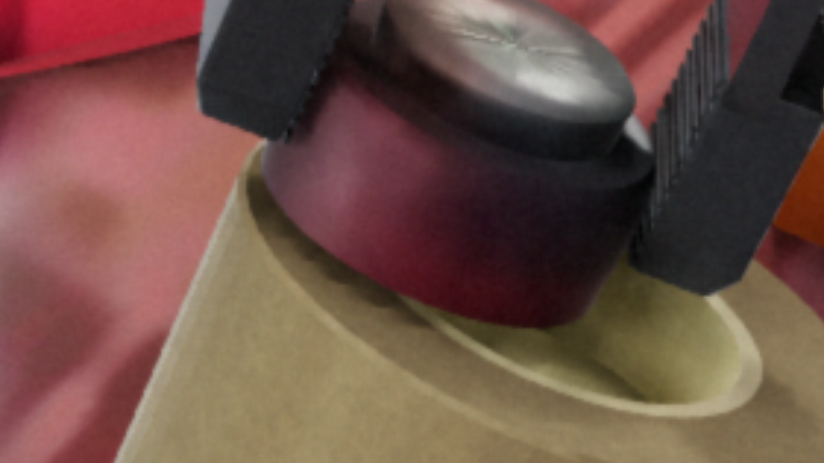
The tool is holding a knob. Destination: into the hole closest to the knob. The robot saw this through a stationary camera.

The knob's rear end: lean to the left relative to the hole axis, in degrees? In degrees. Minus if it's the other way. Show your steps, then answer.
Leading end at (429, 226)
10 mm back along its center line: (479, 119)
If it were straight, that would be at (476, 118)
The difference has a component of 2.4 px to the right
At about 12.83 px/mm, that's 2.4 / 12.83 = 0.2 mm
Its rear end leans asin(0.2 / 10) = 1° that way, so its leading end points to the left
So: -1
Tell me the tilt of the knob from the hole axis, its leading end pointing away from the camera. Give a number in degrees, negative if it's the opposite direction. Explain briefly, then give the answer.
If it were straight, the knob would be seen about 67° from end-on
It's seen about 67° from end-on
Its rear end leans 67 - 67 = 0°
So: 0
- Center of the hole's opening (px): (559, 294)
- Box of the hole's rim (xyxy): [376, 188, 741, 404]
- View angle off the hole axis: 66°
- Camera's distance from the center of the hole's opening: 59.4 cm
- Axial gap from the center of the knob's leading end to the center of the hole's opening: 1.9 mm
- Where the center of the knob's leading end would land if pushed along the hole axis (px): (420, 246)
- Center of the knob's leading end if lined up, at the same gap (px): (568, 274)
